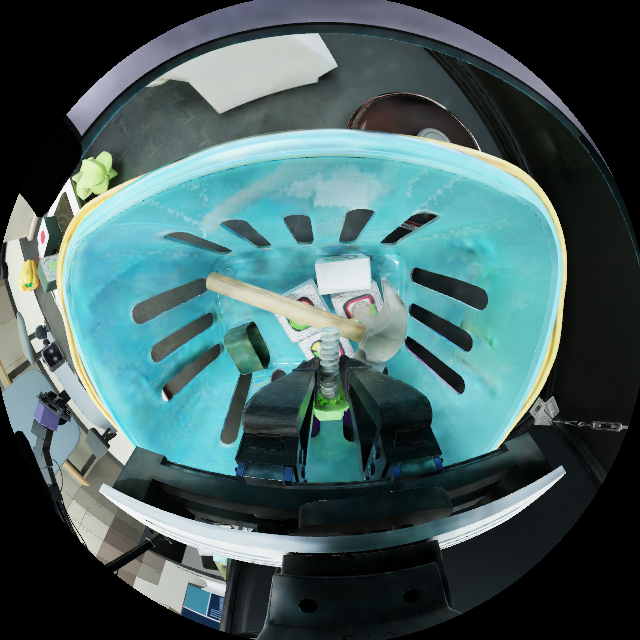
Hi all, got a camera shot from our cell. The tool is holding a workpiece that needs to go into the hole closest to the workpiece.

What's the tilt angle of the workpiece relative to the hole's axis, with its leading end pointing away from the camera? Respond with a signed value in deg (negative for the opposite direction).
-2.3
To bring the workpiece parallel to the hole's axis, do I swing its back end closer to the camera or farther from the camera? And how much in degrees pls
closer, 2.3°
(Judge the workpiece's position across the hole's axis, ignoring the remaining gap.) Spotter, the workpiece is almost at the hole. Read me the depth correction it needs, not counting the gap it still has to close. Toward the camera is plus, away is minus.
-18.0 mm
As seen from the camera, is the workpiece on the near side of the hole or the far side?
near
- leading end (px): [329, 409]
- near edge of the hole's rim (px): [335, 453]
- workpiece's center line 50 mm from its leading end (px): [329, 343]
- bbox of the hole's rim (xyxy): [316, 423, 355, 453]
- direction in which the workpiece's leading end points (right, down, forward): [0.01, 0.95, 0.32]
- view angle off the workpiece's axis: 48.4°
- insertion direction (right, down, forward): [0.02, 0.93, 0.36]
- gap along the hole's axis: 54.4 mm
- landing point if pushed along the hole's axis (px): [328, 453]
